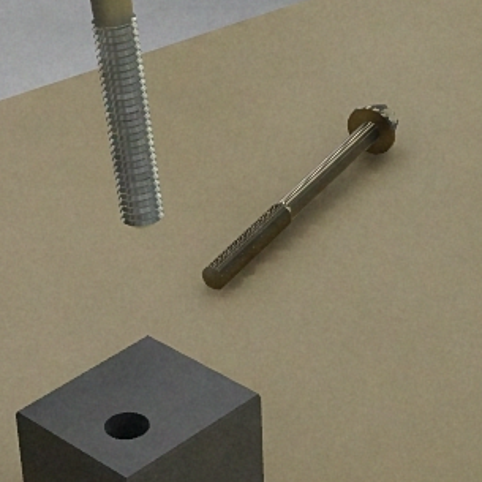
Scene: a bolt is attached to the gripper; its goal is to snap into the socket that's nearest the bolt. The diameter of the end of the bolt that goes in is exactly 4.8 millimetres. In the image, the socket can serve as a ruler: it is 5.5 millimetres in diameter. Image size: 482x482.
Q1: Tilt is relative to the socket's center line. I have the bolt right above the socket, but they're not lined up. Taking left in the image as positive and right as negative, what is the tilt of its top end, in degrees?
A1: 4°
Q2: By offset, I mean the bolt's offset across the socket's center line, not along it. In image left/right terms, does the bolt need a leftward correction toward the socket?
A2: Yes
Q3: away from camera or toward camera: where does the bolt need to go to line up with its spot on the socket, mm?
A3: away from camera, 2.4 mm
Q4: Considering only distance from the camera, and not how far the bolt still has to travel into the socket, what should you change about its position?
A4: Move it farther from the camera
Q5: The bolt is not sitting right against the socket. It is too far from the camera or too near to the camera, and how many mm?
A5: Too near to the camera, by 2.4 mm.
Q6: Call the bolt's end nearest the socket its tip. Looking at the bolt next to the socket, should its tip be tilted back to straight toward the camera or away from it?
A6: Its tip should be tilted back away from the camera.
